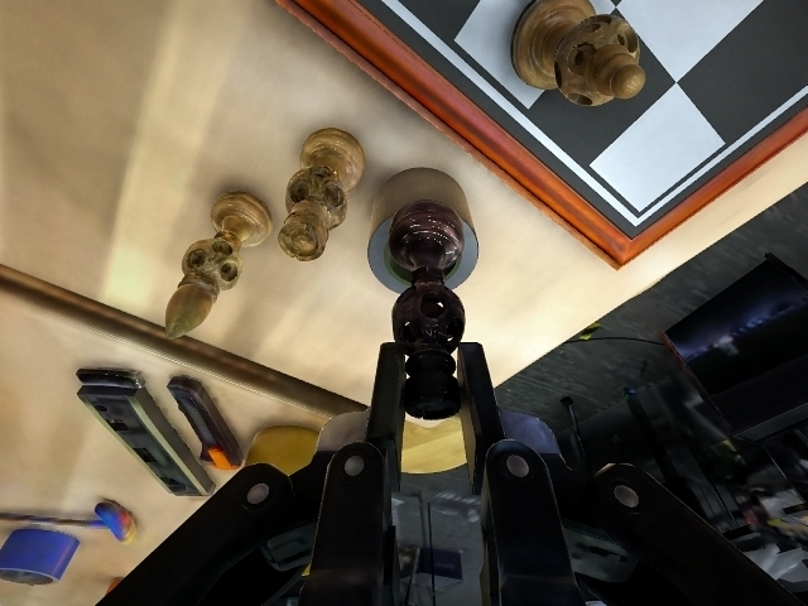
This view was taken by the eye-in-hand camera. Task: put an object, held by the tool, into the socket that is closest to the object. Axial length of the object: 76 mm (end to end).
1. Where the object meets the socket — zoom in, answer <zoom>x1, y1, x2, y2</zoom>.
<zoom>190, 0, 630, 440</zoom>
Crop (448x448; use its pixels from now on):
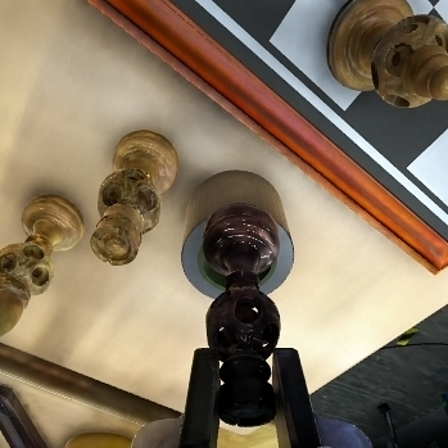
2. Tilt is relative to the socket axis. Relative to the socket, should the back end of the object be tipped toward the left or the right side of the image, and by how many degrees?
Toward the right side, 2 degrees
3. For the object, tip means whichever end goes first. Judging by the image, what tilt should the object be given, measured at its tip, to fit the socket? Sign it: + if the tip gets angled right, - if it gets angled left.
-2°
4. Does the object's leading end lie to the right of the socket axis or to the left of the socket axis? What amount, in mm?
right, 2.1 mm
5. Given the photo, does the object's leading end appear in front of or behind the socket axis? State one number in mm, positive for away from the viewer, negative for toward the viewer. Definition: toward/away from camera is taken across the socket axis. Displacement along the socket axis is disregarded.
-20.9
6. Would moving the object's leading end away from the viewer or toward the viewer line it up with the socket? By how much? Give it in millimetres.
away, 20.9 mm
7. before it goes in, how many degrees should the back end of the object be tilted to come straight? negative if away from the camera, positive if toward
+8°
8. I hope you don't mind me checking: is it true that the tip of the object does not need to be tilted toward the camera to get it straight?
Yes
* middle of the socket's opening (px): x=237, y=261
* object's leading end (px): x=240, y=234
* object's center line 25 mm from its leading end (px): x=242, y=279
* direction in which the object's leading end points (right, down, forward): [0.01, -0.78, 0.63]
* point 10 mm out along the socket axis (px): x=238, y=274
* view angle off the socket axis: 35 degrees
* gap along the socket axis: 11.1 mm
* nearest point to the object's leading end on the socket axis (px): x=238, y=276
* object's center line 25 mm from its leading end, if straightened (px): x=243, y=271
